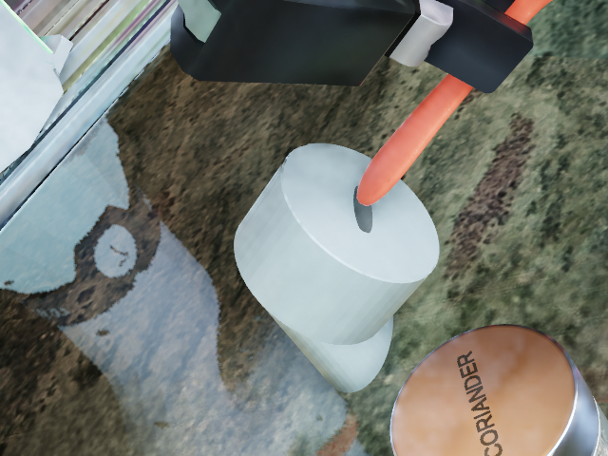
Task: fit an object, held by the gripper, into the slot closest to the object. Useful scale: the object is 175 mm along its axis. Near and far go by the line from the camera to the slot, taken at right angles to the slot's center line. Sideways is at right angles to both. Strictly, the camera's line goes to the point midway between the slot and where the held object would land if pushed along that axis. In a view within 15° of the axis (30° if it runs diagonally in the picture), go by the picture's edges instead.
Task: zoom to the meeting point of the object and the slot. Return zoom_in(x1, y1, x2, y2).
zoom_in(290, 30, 500, 240)
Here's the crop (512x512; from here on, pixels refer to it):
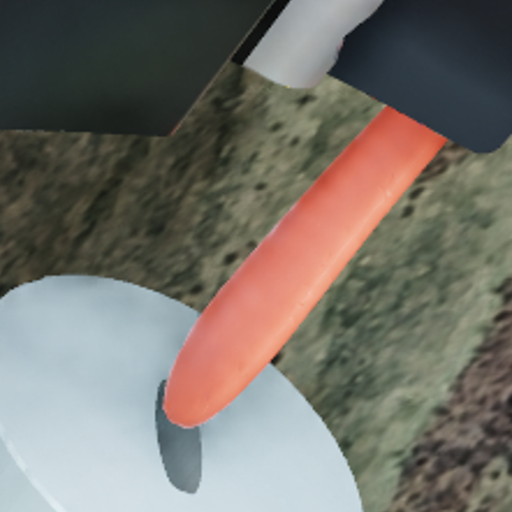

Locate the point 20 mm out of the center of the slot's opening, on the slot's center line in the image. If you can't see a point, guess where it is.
x=255, y=338

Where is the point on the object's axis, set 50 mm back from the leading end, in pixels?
x=385, y=160

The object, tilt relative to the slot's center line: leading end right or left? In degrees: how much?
left, 3°

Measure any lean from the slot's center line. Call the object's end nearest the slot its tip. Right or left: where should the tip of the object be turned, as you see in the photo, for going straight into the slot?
right

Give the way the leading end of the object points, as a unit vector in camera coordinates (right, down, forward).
[-0.52, 0.62, 0.59]

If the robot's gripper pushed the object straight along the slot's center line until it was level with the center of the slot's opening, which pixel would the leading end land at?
x=152, y=431

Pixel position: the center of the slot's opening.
x=178, y=435

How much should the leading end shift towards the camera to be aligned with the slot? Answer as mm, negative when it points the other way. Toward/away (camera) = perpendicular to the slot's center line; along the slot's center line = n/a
-3.2

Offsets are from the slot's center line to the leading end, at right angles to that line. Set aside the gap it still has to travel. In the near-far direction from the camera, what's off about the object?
It's too near the camera.

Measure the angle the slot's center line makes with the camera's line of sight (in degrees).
56°

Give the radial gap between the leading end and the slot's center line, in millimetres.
4.6 mm

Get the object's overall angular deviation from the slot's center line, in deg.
3°
